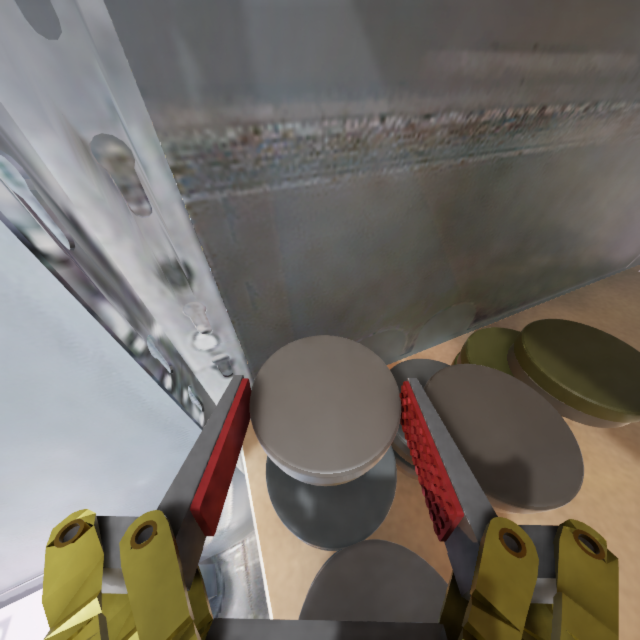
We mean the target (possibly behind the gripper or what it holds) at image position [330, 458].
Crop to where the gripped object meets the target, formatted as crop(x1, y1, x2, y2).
crop(170, 310, 480, 620)
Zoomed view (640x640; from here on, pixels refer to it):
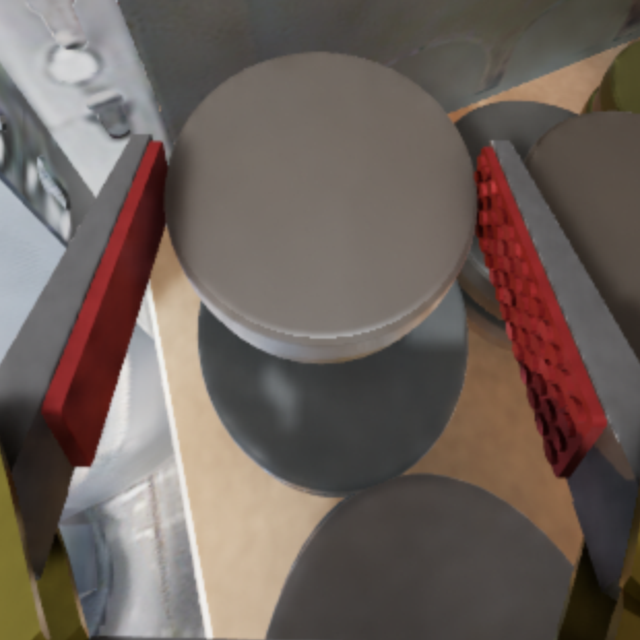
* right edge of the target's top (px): (467, 312)
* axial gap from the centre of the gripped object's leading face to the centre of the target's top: 0.022 m
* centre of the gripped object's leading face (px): (318, 207)
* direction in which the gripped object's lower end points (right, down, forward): [0.00, 0.71, 0.70]
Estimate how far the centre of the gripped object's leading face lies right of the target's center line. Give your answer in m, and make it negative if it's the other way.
-0.004
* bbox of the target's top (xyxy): [197, 182, 467, 488]
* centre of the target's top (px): (331, 306)
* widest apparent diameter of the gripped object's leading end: 268 px
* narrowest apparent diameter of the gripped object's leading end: 262 px
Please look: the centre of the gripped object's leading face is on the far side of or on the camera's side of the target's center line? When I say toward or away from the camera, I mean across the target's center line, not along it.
far side
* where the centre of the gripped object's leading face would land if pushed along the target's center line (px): (319, 237)
